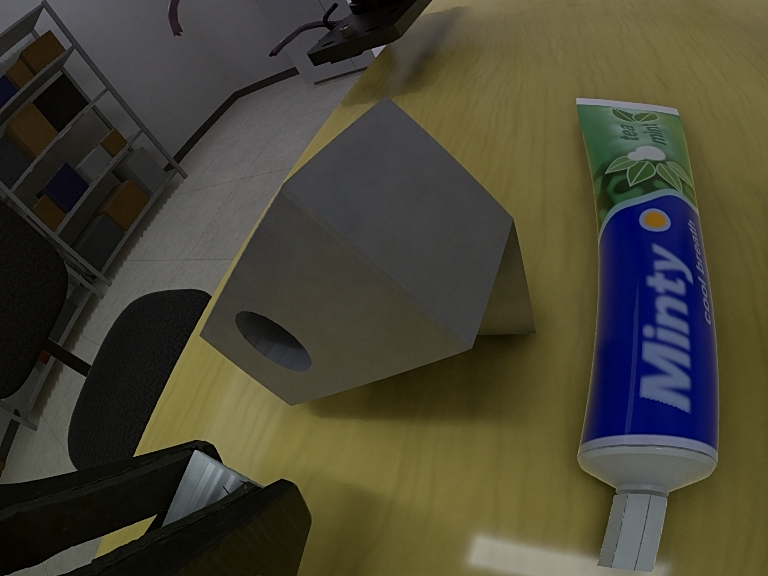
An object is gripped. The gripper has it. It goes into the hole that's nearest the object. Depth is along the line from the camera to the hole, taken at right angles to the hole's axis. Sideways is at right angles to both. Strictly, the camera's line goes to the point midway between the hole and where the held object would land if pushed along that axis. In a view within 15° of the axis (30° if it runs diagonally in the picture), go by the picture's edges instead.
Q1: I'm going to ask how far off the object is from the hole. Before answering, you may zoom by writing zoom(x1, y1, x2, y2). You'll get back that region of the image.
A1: zoom(130, 206, 500, 576)
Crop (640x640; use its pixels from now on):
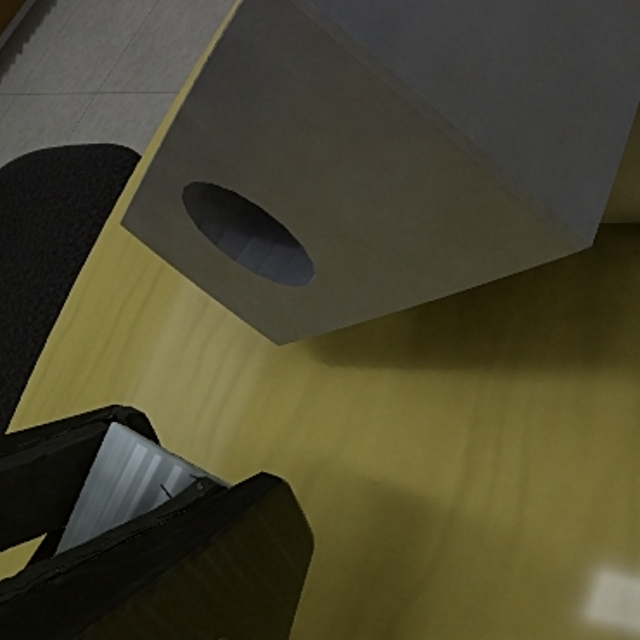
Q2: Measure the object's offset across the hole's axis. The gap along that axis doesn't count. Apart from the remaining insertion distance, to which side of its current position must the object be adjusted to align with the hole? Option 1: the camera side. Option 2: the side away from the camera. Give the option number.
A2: 2
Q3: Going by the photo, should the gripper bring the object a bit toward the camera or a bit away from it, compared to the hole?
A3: A bit away from the camera, 9 mm.
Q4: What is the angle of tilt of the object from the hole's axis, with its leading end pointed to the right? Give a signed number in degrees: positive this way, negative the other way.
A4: -4
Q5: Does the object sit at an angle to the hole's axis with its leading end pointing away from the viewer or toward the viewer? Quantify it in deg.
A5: Toward, 3°
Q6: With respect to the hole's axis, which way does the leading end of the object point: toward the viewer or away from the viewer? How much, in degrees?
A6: Toward, 3°
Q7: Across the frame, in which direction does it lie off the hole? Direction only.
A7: right
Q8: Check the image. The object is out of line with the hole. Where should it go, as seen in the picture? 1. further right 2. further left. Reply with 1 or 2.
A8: 2
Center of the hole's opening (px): (246,237)
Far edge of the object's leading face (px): (183,458)
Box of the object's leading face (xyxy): [113, 418, 261, 499]
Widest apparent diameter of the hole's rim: 159 px
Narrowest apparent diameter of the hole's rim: 58 px
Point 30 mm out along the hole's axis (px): (115,429)
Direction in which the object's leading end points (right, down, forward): [0.37, -0.75, 0.55]
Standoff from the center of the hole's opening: 29 mm
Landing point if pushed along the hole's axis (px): (318,251)
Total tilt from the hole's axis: 5°
